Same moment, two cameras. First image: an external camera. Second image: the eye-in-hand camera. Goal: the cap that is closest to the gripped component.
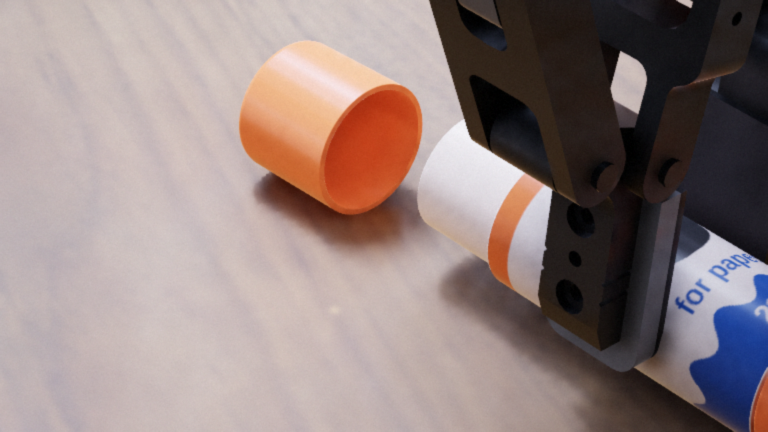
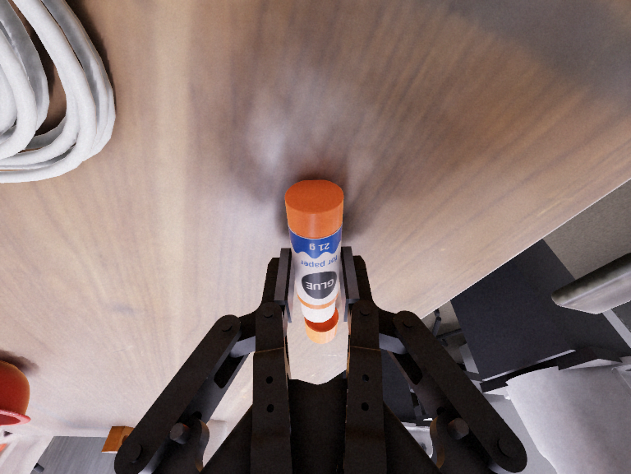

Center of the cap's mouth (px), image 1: [372, 149]
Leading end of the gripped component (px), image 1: [463, 170]
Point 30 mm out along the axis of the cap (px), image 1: [480, 211]
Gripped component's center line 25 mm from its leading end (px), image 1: [558, 229]
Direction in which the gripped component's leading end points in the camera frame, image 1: [-0.69, -0.45, 0.57]
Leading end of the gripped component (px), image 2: [318, 307]
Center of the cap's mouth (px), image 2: [321, 315]
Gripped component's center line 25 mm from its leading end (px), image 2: [317, 286]
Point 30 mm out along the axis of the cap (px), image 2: [321, 296]
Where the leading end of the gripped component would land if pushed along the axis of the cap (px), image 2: [318, 320]
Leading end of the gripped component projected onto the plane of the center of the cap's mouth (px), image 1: [382, 125]

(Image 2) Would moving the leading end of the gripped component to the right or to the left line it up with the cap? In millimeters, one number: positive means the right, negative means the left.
2.4

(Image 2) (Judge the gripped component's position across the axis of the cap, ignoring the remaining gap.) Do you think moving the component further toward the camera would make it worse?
Yes

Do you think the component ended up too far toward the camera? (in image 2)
Yes

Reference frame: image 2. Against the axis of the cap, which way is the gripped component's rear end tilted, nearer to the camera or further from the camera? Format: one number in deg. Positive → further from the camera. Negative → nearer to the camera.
3

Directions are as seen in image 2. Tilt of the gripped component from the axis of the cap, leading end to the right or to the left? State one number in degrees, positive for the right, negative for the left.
1

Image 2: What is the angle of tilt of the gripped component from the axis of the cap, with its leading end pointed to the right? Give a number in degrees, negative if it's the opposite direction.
1
